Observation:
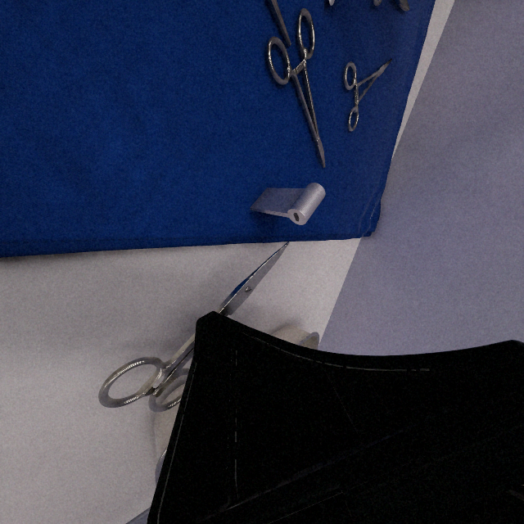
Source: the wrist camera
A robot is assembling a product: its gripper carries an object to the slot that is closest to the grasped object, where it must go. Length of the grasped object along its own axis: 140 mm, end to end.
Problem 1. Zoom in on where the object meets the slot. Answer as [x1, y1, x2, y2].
[250, 180, 350, 280]
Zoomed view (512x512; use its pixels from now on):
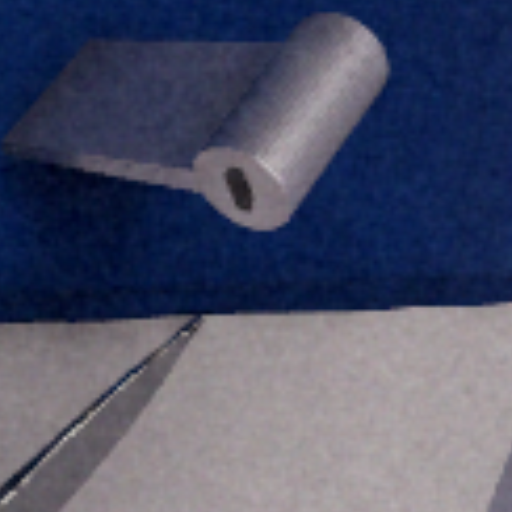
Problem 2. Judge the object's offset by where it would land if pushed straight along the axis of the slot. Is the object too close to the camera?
Yes.
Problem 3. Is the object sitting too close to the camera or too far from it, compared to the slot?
Too close
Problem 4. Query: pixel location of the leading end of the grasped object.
(201, 317)
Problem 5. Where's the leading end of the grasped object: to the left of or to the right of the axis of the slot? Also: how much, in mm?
7 mm right
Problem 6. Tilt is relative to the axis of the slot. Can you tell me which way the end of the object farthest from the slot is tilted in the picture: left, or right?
Left
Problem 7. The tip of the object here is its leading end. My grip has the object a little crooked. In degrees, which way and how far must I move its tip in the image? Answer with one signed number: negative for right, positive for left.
6°
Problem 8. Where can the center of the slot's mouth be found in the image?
(240, 190)
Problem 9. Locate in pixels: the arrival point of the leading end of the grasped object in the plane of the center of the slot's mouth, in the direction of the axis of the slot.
(283, 203)
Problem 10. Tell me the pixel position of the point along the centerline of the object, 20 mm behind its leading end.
(112, 413)
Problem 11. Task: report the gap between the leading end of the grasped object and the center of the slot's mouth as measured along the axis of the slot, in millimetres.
24
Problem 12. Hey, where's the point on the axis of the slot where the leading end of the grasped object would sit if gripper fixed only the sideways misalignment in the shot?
(158, 300)
